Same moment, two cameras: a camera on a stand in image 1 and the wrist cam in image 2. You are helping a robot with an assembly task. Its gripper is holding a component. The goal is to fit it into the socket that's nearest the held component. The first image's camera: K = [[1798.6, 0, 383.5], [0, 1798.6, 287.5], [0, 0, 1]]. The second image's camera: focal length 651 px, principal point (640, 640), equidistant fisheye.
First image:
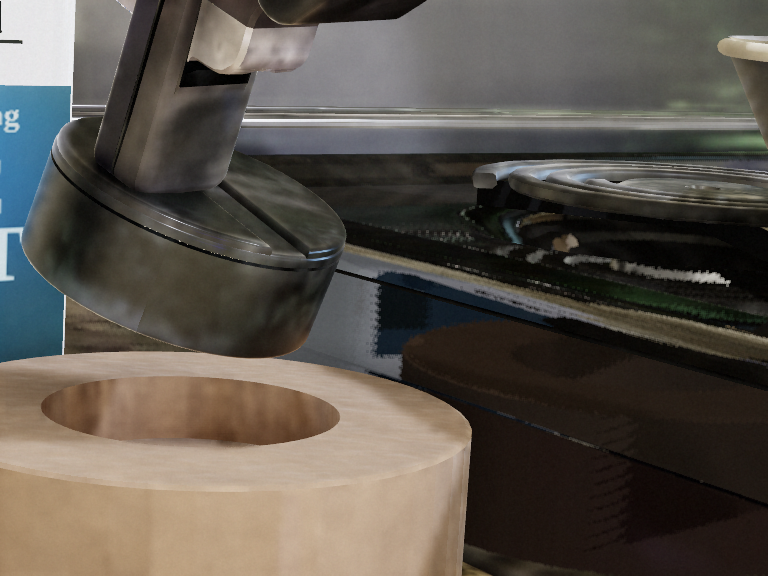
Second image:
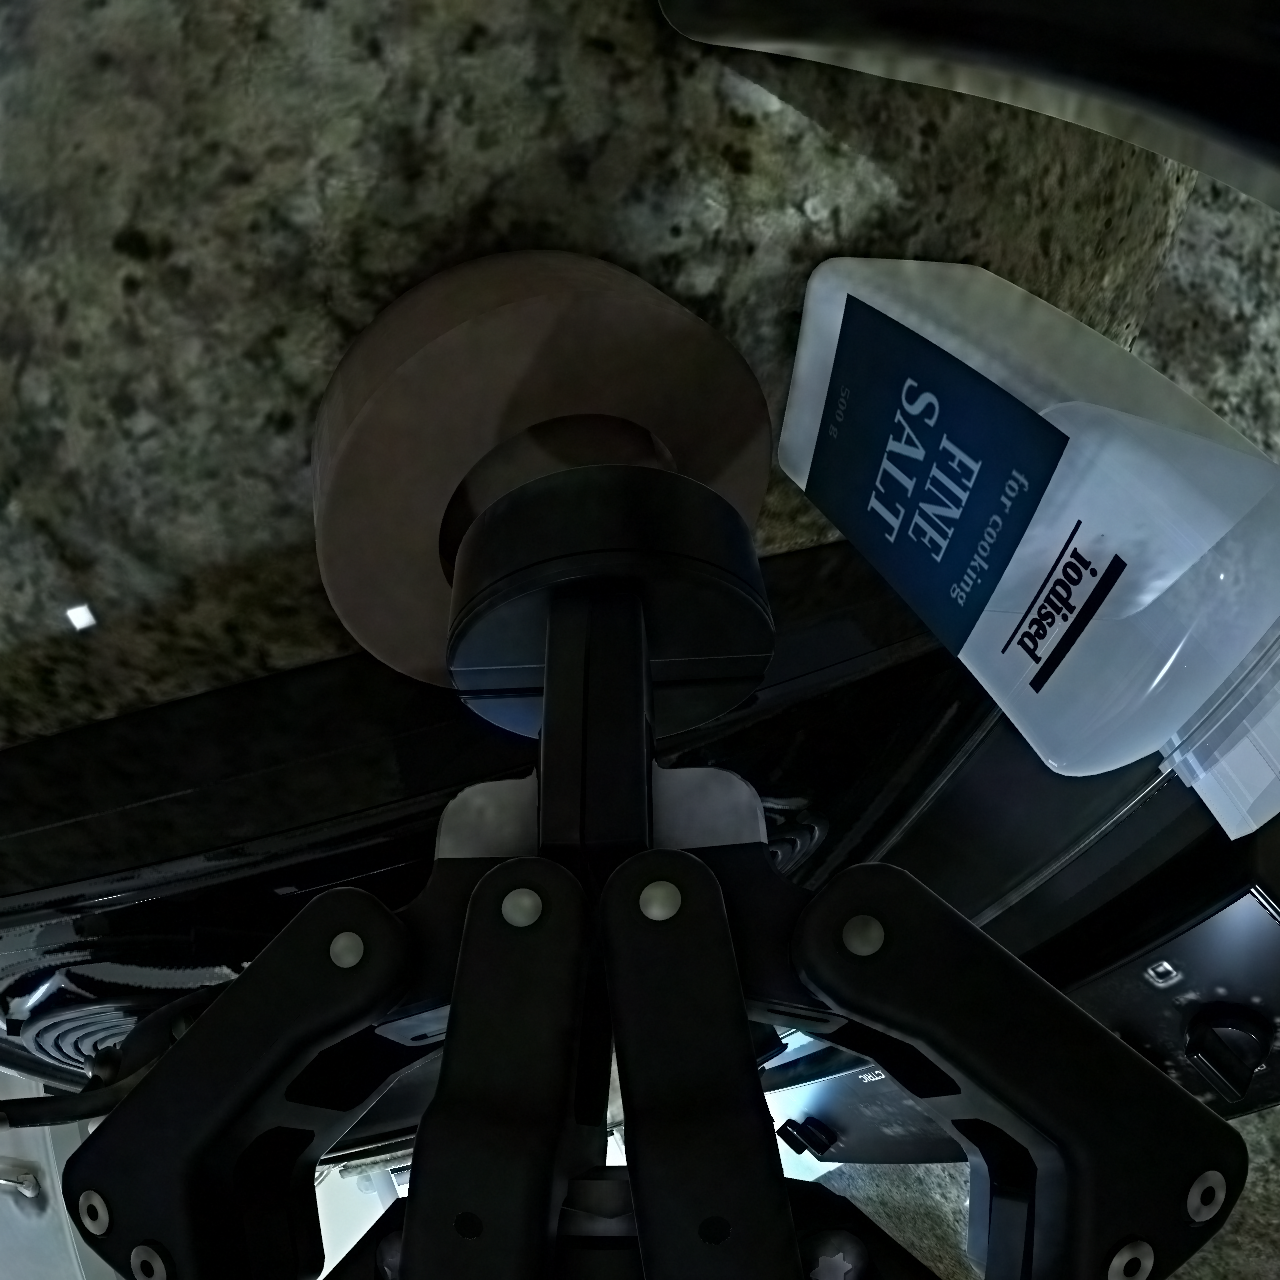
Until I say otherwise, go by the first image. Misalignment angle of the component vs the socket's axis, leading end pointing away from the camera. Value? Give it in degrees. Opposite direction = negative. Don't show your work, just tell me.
11
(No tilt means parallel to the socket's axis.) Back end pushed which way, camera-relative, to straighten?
Away from the camera.
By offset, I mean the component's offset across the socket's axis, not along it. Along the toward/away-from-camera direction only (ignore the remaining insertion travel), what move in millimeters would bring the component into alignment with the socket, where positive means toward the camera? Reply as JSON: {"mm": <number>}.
{"mm": -5}
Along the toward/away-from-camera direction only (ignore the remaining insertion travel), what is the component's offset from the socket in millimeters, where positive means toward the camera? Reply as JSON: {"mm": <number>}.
{"mm": 5}
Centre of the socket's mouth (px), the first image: (192, 409)
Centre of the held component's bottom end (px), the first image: (166, 285)
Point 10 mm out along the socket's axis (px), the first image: (194, 357)
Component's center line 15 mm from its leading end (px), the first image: (193, 212)
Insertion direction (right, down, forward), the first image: [-0.06, 0.98, 0.17]
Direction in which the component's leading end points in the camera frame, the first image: [-0.37, 0.88, 0.30]
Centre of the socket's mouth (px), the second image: (565, 529)
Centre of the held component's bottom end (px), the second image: (605, 575)
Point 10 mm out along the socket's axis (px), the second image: (582, 558)
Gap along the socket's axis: 24 mm
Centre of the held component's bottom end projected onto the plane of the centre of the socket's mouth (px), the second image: (562, 502)
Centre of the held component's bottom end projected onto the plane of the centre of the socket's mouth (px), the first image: (160, 414)
